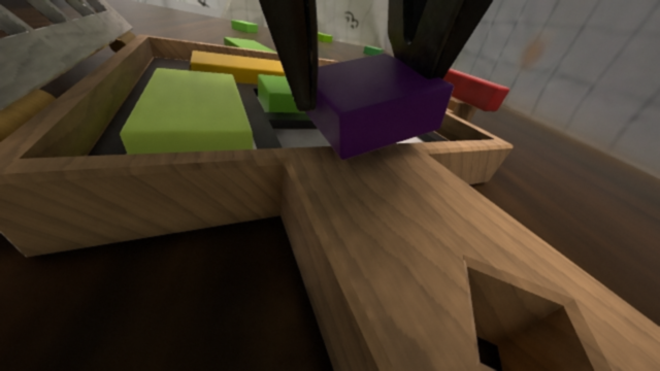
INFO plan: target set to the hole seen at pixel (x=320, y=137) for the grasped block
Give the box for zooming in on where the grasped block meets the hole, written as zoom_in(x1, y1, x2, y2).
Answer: zoom_in(170, 30, 490, 350)
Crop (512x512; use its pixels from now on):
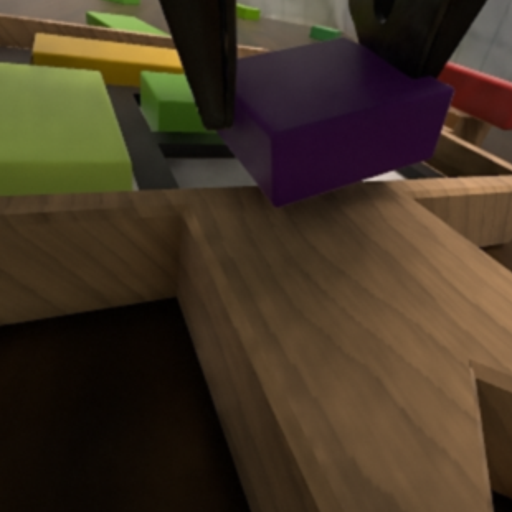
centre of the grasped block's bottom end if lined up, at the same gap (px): (251, 108)
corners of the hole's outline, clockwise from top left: (156, 143), (272, 144), (333, 203), (191, 213)
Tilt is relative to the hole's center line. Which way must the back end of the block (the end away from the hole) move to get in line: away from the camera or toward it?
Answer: Away from the camera
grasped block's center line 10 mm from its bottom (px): (316, 82)
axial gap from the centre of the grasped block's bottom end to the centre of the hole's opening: 13.5 mm
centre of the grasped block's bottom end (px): (312, 142)
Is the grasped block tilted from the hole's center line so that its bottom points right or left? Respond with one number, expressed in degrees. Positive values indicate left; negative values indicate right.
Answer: -12
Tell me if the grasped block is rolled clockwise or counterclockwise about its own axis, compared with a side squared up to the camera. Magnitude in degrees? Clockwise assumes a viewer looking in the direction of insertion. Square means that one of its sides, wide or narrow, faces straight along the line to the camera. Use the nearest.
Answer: 31° counterclockwise
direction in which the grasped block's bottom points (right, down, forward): [0.05, 0.70, 0.71]
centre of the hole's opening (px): (240, 172)
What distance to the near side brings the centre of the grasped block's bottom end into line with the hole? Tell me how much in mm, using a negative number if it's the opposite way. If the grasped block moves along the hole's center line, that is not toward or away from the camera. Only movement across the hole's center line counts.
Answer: -11.4
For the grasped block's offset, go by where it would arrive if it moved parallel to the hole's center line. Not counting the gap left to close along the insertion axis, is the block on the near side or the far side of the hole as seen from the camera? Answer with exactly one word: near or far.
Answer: near
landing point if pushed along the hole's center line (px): (293, 209)
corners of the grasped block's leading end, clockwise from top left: (211, 127), (337, 96), (434, 160), (274, 211)
